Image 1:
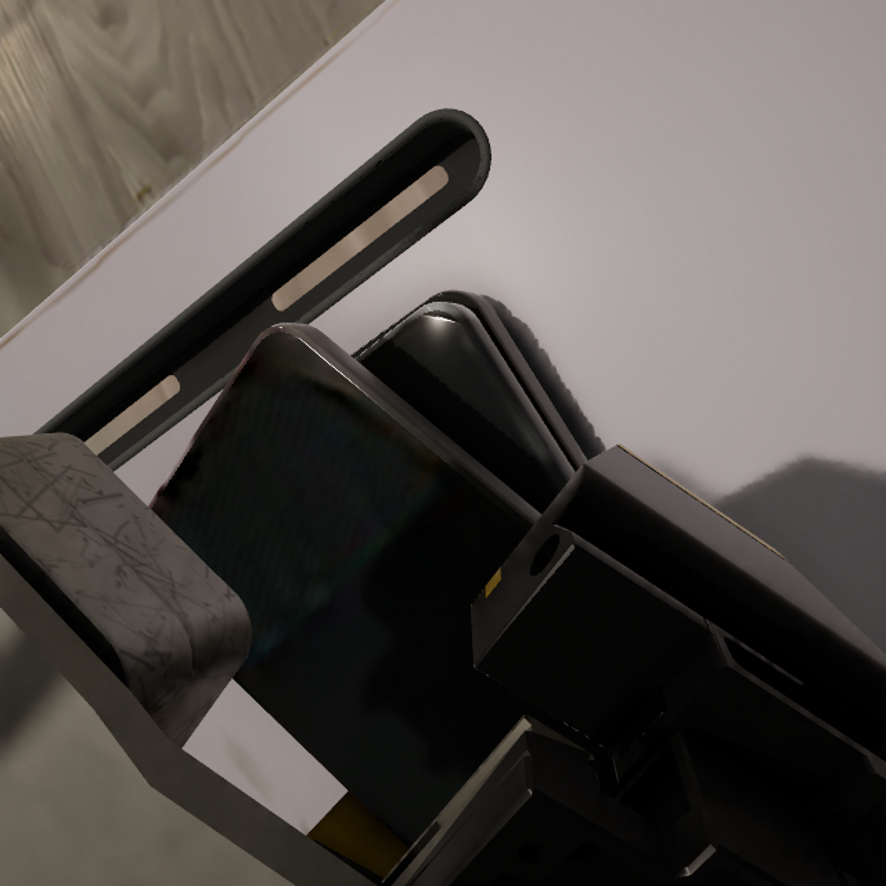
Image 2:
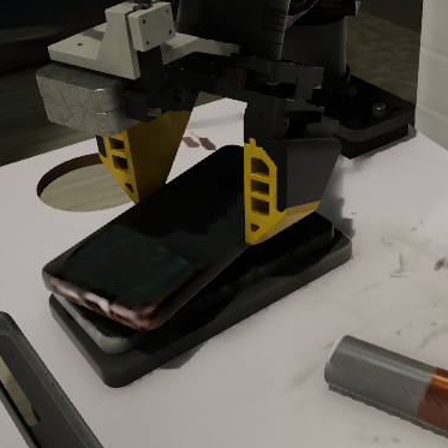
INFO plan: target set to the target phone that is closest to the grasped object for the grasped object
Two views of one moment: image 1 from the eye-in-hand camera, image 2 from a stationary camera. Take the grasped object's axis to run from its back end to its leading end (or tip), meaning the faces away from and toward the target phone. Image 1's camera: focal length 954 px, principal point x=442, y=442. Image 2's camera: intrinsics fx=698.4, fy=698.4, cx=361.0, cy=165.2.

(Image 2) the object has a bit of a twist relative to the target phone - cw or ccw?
ccw

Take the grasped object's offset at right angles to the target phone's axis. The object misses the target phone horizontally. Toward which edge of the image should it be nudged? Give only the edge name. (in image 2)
right
